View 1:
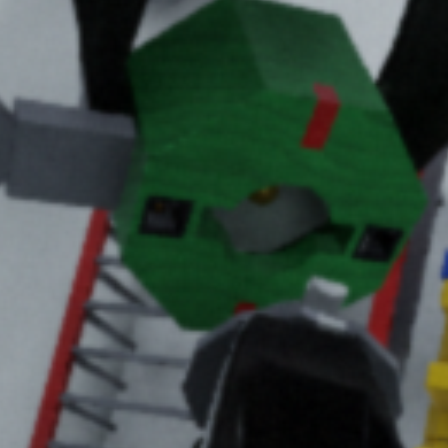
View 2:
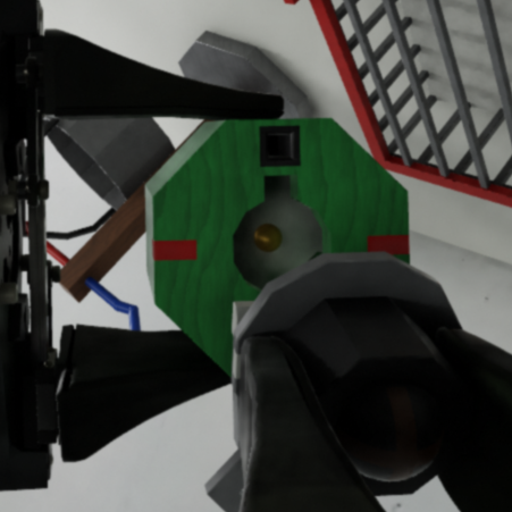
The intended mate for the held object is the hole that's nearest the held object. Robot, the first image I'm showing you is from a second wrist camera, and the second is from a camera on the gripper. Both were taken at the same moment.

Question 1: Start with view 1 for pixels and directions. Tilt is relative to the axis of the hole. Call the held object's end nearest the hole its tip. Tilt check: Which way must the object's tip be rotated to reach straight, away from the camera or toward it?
The tip must be rotated 9° toward the camera.

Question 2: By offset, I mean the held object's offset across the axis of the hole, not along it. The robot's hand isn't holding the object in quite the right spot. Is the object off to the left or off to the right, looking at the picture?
It's off to the left.

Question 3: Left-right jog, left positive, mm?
-3.2 mm

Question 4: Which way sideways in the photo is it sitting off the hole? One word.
left

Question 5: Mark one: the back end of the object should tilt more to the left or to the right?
right

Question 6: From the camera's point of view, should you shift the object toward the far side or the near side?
The far side

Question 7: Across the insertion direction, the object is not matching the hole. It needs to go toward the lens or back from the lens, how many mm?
Back from the lens, 5.3 mm.
